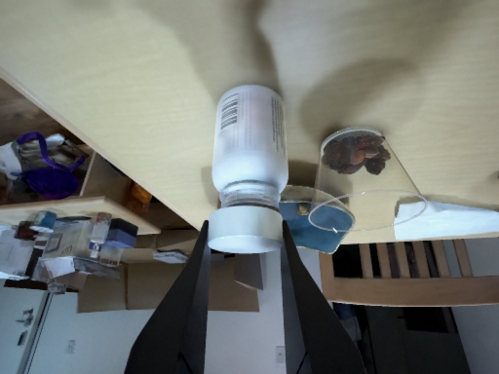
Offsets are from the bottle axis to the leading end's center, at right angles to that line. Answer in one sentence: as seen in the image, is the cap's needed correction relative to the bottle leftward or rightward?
Its needed correction is rightward.
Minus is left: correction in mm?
2.9 mm
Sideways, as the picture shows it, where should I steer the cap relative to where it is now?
Further right
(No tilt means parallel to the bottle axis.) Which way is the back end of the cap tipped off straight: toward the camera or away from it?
The back end is tipped away from the camera.
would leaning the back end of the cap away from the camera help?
no
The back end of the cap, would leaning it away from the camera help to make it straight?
No
